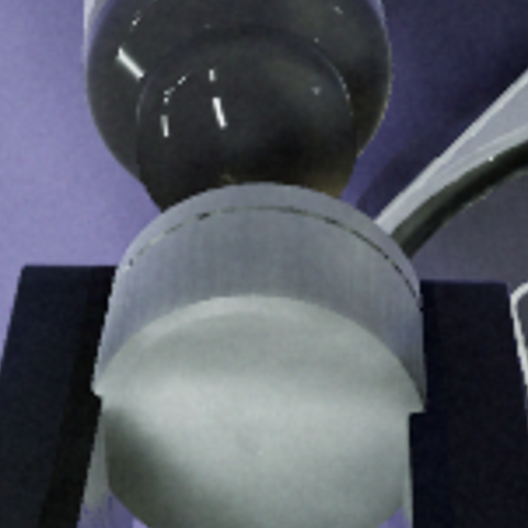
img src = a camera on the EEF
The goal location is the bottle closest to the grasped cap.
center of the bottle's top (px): (247, 157)
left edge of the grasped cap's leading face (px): (110, 328)
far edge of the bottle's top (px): (258, 241)
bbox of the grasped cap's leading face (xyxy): [108, 180, 423, 444]
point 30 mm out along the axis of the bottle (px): (285, 463)
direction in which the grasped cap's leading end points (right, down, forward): [0.08, -0.51, 0.86]

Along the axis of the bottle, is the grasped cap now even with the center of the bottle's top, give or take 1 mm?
no
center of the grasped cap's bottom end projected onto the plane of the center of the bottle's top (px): (251, 205)

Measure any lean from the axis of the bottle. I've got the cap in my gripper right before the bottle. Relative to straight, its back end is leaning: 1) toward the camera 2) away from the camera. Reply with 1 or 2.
1

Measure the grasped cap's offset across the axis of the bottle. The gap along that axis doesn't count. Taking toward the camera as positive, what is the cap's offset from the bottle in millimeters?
-4.5 mm

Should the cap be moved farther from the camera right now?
No

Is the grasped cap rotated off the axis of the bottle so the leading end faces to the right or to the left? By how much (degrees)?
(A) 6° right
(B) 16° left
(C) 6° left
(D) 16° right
A

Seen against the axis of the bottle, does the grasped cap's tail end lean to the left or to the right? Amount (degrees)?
6° left
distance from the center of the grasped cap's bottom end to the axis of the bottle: 4.5 mm
